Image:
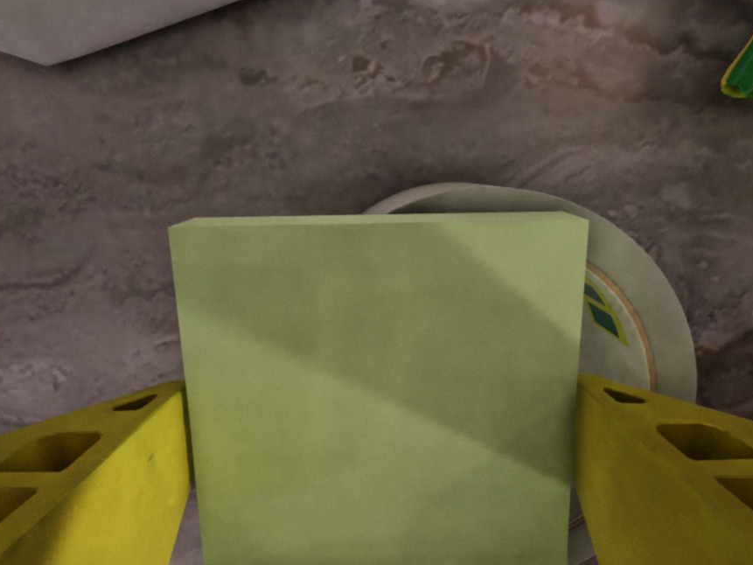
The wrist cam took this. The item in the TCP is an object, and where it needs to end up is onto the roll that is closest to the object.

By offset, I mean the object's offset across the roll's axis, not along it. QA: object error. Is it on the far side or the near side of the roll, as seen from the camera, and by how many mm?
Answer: Near side, 12.4 mm
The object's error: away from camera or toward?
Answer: Toward the camera.
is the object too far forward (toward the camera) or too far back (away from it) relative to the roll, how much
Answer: too far forward, 12.4 mm
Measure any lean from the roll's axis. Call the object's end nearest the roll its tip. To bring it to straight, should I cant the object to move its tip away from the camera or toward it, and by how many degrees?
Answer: Tip away from the camera, 3°
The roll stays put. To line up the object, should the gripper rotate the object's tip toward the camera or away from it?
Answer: Rotate the tip 3° away from the camera.
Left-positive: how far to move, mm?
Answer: -21.6 mm
